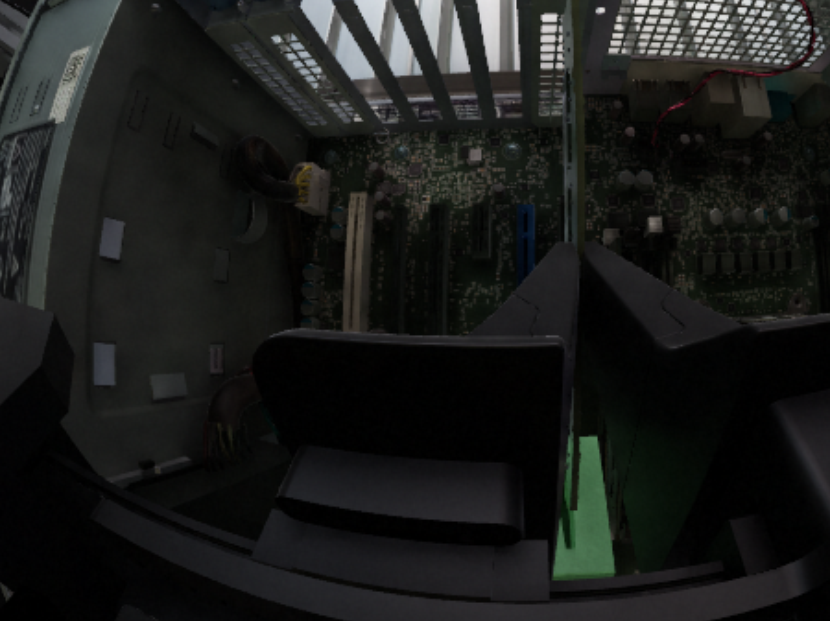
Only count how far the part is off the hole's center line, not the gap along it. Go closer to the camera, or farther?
Closer.

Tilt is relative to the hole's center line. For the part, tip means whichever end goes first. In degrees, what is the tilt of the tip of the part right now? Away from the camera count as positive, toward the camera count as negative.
-16°

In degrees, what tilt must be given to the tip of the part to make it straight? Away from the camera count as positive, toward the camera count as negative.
+16°

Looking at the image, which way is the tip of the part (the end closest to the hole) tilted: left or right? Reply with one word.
right
